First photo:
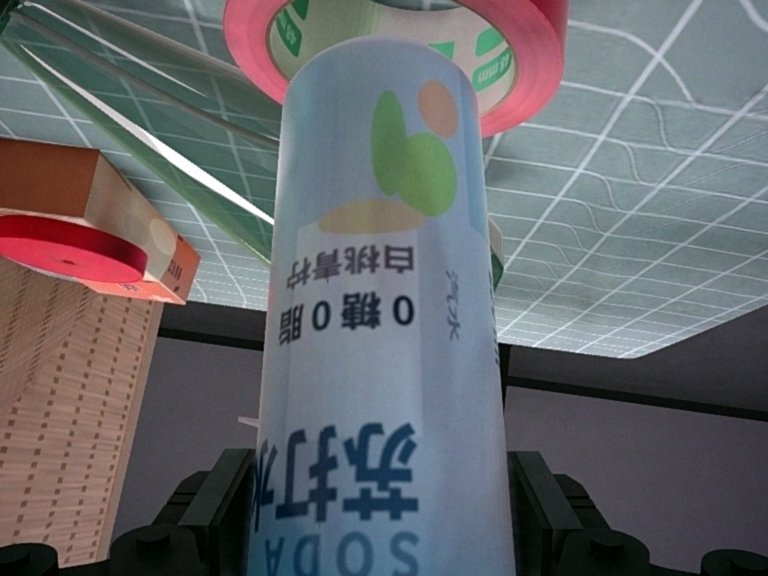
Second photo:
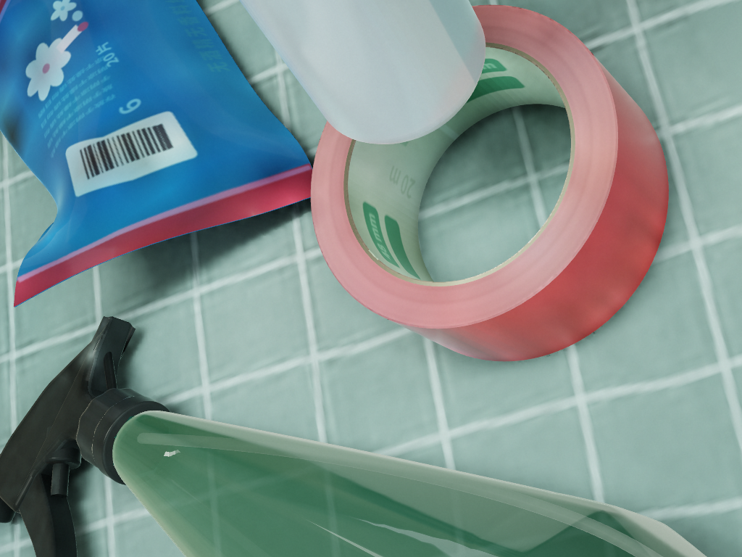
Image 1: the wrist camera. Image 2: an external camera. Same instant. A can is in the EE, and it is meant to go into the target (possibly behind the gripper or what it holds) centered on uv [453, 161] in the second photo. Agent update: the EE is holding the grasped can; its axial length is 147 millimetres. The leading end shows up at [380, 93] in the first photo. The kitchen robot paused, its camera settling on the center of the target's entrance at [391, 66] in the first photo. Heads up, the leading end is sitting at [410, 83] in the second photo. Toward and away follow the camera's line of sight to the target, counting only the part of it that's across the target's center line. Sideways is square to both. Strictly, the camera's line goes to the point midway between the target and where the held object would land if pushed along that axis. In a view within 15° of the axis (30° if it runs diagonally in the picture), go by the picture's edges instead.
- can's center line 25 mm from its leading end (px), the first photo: [380, 169]
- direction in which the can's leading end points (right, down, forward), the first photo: [0.00, -0.90, 0.44]
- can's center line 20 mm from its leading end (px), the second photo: [383, 40]
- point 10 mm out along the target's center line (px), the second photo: [438, 150]
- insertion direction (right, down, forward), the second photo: [0.50, 0.26, 0.83]
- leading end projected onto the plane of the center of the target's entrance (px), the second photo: [441, 108]
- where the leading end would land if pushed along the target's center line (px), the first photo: [391, 29]
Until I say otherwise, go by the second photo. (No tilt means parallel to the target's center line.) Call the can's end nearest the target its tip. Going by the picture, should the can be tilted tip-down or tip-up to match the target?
tip-up
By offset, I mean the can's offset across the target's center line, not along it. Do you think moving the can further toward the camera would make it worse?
No
